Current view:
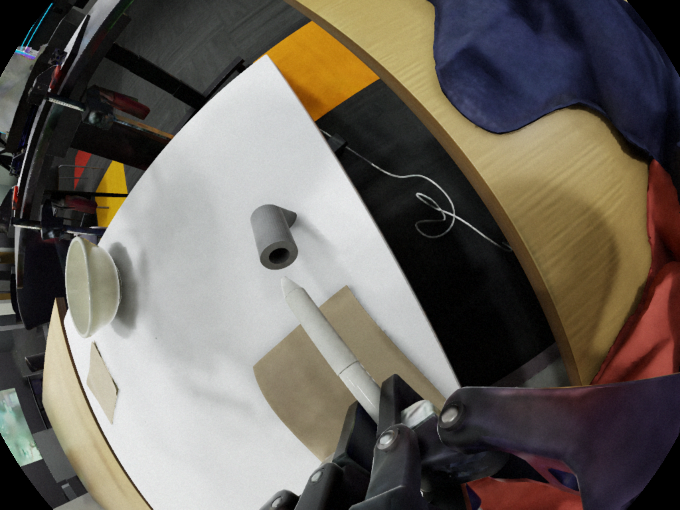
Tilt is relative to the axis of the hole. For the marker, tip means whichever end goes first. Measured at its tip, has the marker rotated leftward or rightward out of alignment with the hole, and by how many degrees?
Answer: Leftward, 13°

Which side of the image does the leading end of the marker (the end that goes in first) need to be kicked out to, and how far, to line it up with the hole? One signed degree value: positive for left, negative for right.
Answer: -13°

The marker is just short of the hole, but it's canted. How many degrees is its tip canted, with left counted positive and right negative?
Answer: +13°

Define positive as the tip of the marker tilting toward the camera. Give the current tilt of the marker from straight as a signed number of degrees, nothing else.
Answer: 6

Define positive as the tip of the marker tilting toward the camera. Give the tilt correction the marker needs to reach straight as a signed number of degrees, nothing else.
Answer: -6

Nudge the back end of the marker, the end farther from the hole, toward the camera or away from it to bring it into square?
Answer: Toward the camera

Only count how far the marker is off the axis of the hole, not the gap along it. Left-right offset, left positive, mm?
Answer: 2 mm

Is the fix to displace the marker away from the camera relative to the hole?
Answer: Yes
